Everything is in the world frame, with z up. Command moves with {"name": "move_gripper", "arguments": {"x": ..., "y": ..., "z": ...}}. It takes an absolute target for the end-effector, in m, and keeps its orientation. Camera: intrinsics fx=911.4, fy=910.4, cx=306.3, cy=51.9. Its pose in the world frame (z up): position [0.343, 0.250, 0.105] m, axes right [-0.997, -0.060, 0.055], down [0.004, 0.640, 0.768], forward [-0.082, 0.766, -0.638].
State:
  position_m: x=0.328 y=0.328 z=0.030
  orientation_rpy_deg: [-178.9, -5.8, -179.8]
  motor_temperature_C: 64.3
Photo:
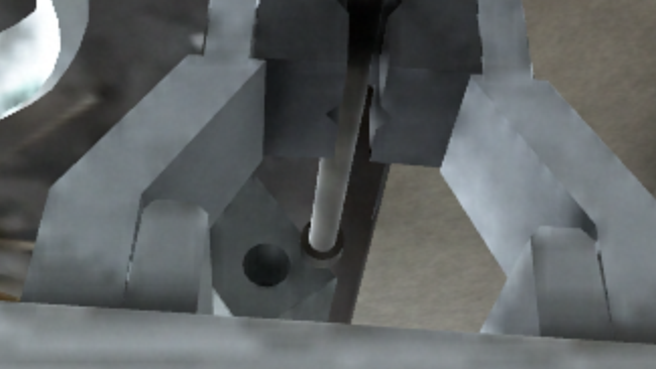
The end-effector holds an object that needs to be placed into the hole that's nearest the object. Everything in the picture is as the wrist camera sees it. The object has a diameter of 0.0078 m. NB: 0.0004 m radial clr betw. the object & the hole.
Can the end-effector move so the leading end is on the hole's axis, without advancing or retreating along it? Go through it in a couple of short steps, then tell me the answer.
Now at x=0.328 y=0.328 z=0.030
Move by x=0.010 y=0.000 z=0.002
x: 0.328 + 0.010 = 0.338
y: 0.328 + 0.000 = 0.328
z: 0.030 + 0.002 = 0.032
Answer: {"name": "move_gripper", "arguments": {"x": 0.338, "y": 0.328, "z": 0.032}}

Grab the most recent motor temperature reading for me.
64.3 C
